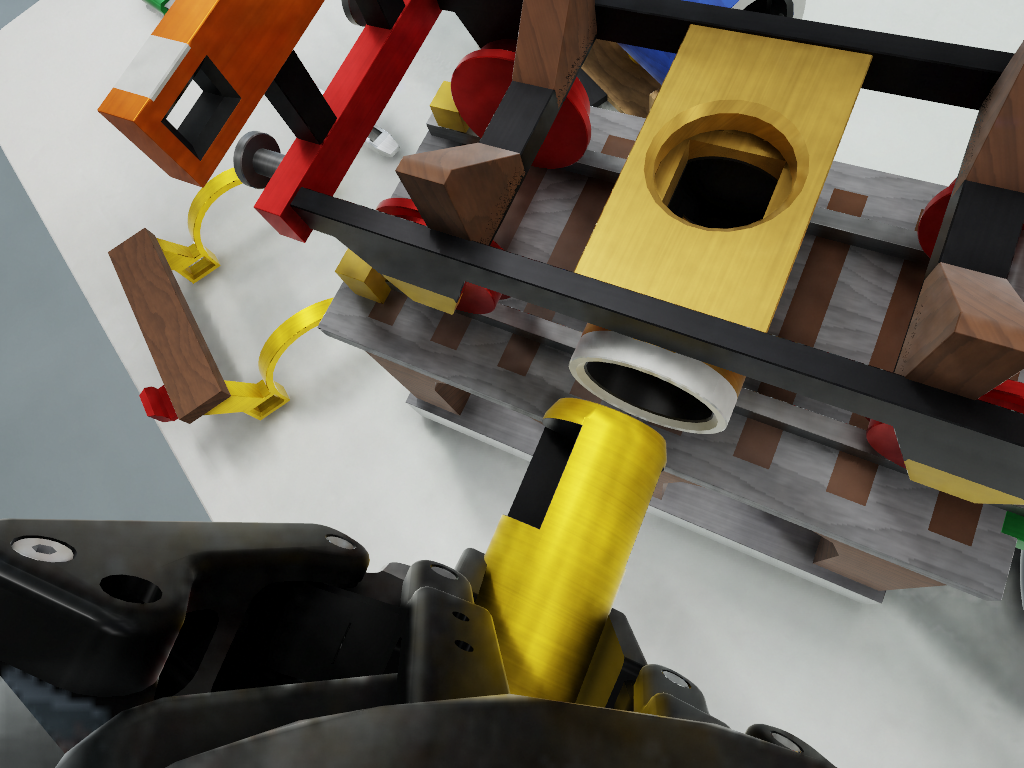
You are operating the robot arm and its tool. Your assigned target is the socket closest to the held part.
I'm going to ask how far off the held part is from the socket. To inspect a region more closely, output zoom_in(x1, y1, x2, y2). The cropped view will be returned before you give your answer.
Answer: zoom_in(340, 170, 870, 700)
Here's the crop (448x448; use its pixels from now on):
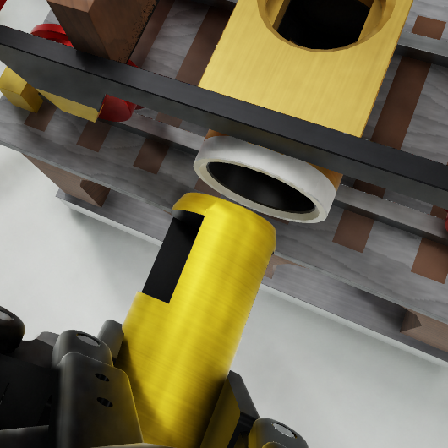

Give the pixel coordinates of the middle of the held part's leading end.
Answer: (229, 213)

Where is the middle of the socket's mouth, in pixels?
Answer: (257, 191)

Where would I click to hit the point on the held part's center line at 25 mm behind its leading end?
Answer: (197, 292)

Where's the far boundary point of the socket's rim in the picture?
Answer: (251, 204)

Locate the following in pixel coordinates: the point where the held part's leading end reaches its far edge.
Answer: (225, 222)

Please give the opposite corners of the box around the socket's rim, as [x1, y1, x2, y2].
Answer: [203, 162, 316, 217]

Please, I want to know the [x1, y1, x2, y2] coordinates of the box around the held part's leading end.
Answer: [183, 191, 277, 233]

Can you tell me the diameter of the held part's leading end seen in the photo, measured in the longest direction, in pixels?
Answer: 102 px

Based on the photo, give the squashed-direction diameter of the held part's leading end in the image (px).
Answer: 22 px

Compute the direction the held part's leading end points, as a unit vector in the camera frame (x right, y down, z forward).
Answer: [0.40, -0.89, 0.21]

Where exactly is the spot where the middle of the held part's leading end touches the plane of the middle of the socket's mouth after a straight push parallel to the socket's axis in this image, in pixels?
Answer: (240, 186)

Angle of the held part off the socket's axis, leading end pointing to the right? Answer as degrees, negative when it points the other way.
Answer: -1

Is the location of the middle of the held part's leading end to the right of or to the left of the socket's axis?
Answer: left

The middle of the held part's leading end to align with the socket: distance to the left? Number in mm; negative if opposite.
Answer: -5.1

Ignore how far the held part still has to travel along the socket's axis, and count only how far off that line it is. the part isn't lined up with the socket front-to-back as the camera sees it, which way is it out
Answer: back, away from the camera
